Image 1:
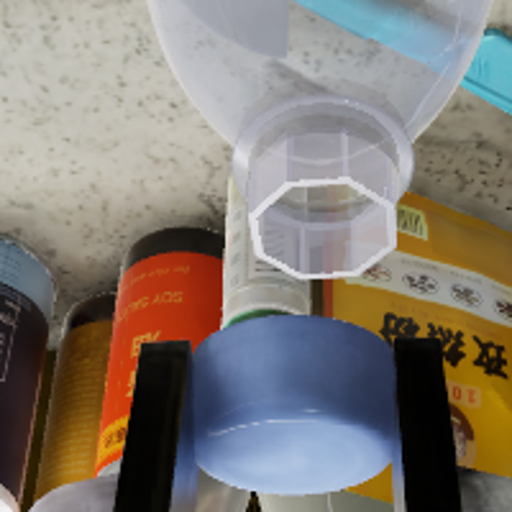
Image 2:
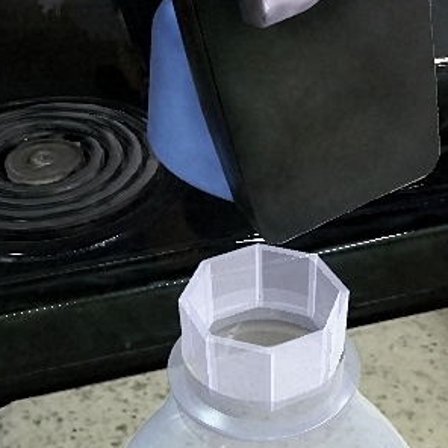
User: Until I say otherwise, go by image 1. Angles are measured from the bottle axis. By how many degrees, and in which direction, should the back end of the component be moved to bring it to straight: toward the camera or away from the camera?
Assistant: 8°, toward the camera

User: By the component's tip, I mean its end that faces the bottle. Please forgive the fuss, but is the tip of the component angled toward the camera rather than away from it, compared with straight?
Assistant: Yes

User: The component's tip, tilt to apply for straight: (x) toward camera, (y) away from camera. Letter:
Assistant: y

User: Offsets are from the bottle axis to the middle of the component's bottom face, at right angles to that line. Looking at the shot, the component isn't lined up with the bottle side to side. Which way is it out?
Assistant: Left

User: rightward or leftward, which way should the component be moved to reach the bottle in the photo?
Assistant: rightward

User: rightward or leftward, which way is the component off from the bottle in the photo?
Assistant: leftward
